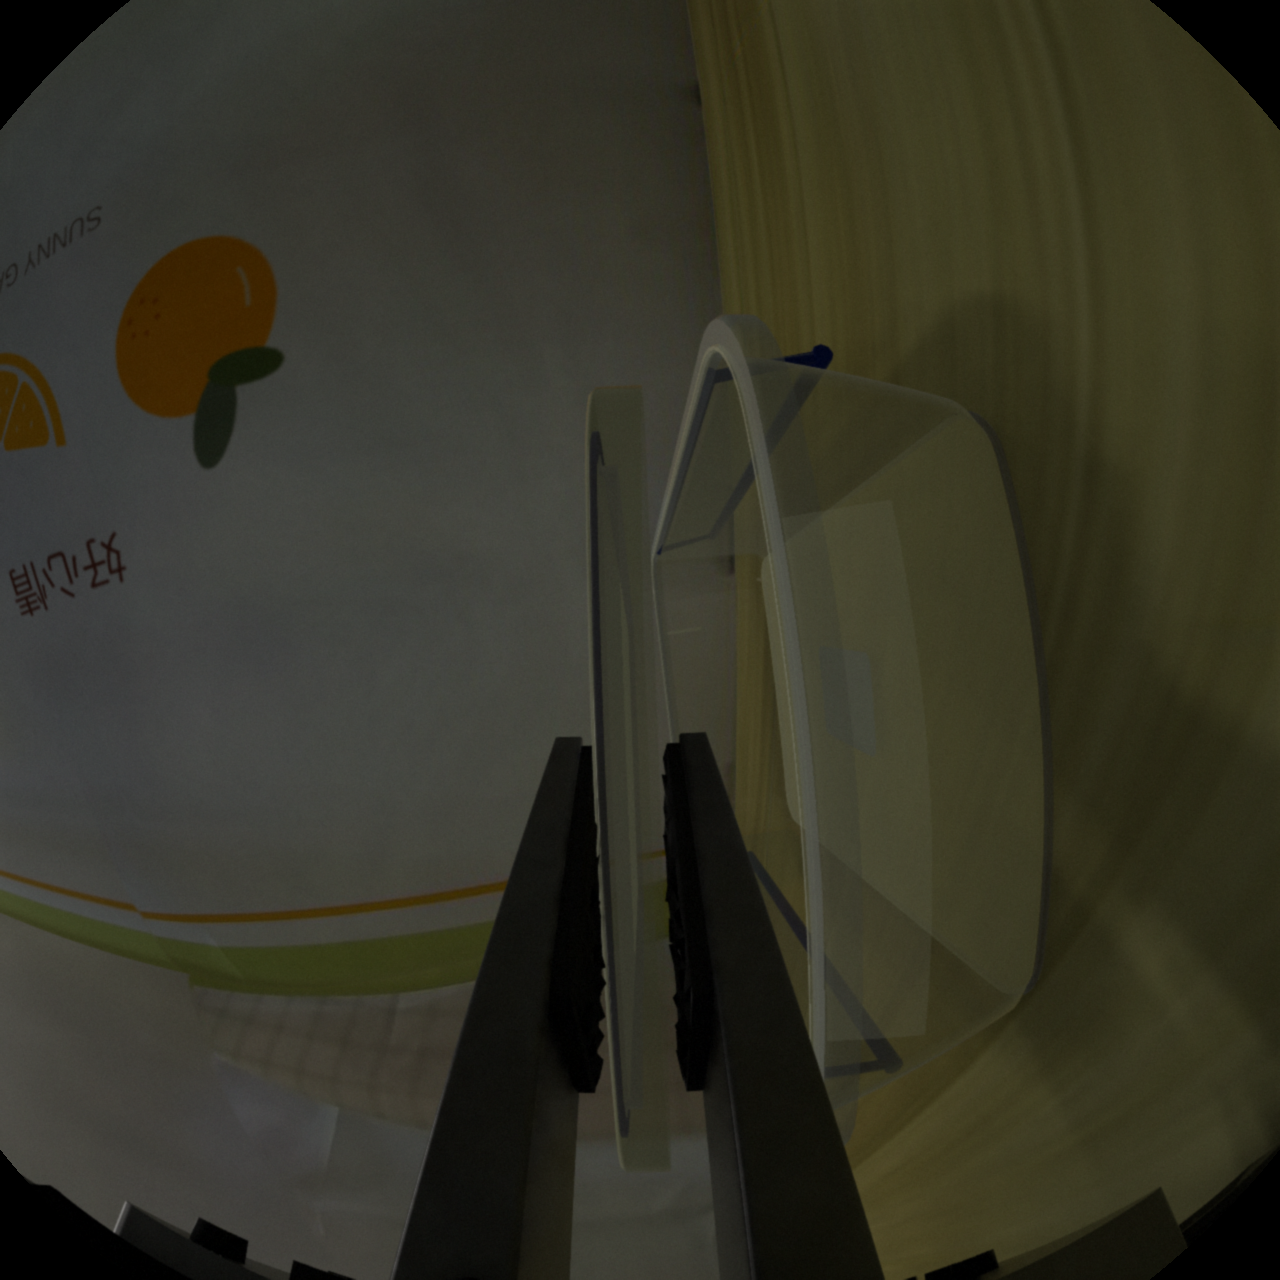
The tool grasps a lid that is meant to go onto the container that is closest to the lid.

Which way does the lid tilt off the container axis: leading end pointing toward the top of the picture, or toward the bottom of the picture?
down
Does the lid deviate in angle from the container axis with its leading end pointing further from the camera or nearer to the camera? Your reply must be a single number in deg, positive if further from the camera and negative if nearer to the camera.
-1
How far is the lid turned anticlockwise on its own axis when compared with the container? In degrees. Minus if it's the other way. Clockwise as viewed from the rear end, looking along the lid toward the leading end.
5
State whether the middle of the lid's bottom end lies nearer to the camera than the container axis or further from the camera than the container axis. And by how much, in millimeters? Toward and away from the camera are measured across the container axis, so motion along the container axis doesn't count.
Can't tell exactly from this view: probably between 3.0 mm nearer and 7.0 mm further. I'd look again from closer, or from another side.
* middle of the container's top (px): x=695, y=721
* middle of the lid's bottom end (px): x=651, y=777
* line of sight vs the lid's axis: 89°
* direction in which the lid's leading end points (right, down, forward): [1.00, -0.04, 0.00]
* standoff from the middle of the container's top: 15.2 mm
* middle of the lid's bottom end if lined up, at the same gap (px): x=645, y=727
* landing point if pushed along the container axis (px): x=701, y=771
